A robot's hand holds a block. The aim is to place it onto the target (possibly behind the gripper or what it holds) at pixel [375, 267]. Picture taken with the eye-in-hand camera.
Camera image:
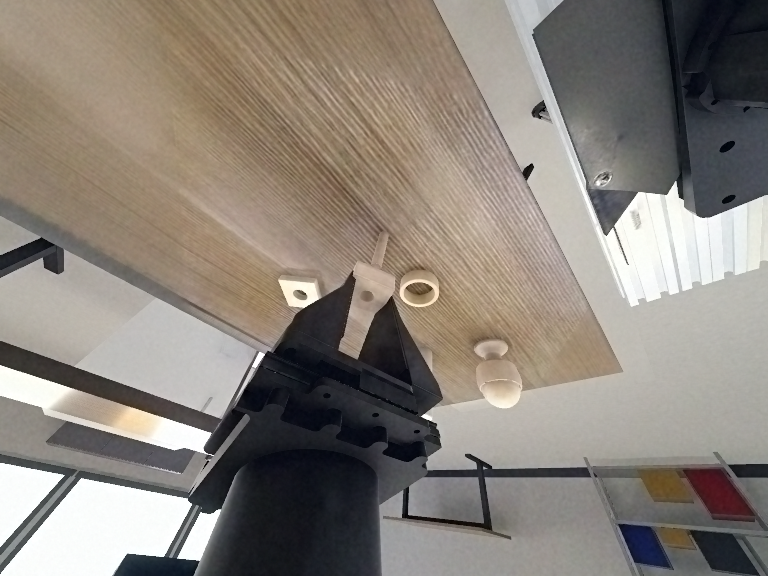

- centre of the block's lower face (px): (369, 282)
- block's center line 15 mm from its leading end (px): (367, 295)
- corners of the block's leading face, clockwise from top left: (357, 259), (396, 276), (380, 301), (344, 287)
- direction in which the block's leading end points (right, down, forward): [0.08, -0.64, 0.76]
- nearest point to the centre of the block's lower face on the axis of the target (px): (372, 279)
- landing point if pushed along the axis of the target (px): (372, 270)

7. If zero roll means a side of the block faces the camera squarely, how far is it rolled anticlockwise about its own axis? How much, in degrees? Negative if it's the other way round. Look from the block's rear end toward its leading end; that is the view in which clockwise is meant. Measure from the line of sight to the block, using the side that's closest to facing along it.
-14

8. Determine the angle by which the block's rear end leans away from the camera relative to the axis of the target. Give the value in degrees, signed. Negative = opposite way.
-3

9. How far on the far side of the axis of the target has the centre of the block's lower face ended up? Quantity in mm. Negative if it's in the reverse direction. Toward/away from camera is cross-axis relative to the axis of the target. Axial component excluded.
3

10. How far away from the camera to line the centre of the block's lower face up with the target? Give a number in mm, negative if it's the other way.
-3

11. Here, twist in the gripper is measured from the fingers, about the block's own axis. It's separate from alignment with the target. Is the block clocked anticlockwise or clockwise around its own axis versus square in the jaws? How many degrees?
anticlockwise, 12°
